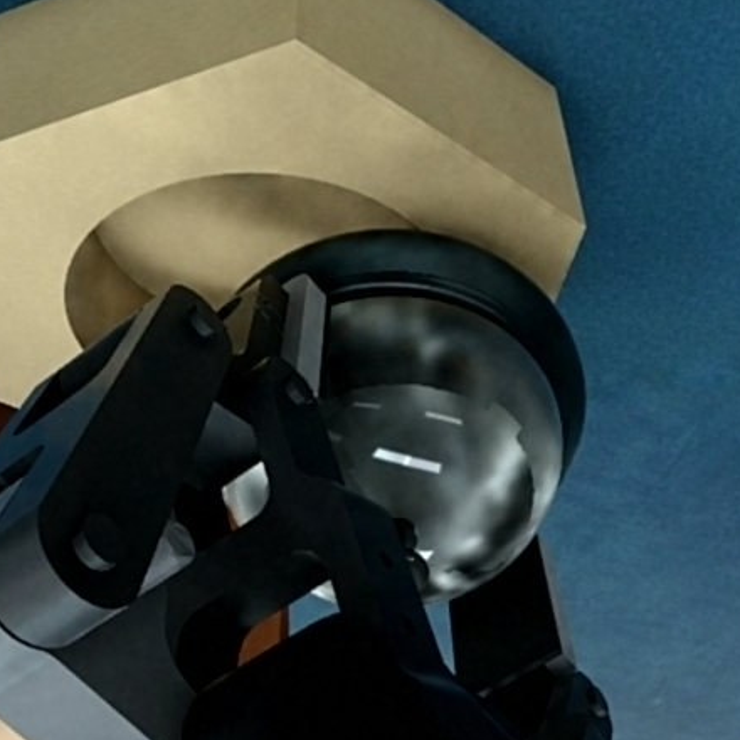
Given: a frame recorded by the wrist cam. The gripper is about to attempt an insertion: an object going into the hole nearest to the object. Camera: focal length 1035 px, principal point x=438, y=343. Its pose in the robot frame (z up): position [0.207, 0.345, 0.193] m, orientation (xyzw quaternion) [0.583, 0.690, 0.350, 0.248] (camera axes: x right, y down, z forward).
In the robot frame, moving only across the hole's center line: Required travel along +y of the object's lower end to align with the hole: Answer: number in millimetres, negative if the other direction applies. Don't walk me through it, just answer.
-26
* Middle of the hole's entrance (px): x=267, y=319
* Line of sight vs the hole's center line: 49.4°
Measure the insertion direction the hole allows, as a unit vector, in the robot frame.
[0.00, 0.00, -1.00]
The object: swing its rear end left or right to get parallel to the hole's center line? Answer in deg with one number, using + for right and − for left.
+1.2
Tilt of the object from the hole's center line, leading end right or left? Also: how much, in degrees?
1.2° right
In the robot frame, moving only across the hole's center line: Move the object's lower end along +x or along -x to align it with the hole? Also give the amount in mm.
2 mm -x
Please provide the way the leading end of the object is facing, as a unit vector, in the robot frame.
[0.37, 0.06, -0.93]
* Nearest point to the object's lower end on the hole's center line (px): x=263, y=395
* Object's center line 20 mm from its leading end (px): x=392, y=464
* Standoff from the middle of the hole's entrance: 20 mm
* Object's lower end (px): x=389, y=408
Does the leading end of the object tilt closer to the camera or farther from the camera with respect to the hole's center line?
Farther
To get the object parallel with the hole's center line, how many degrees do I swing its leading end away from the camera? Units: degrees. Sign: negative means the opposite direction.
-22.2
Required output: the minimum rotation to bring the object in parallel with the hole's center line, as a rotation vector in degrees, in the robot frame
[-4, 22, 0]
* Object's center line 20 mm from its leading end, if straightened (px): x=393, y=491
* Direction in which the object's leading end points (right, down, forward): [-0.07, -0.48, 0.88]
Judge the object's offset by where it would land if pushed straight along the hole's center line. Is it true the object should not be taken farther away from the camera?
Yes
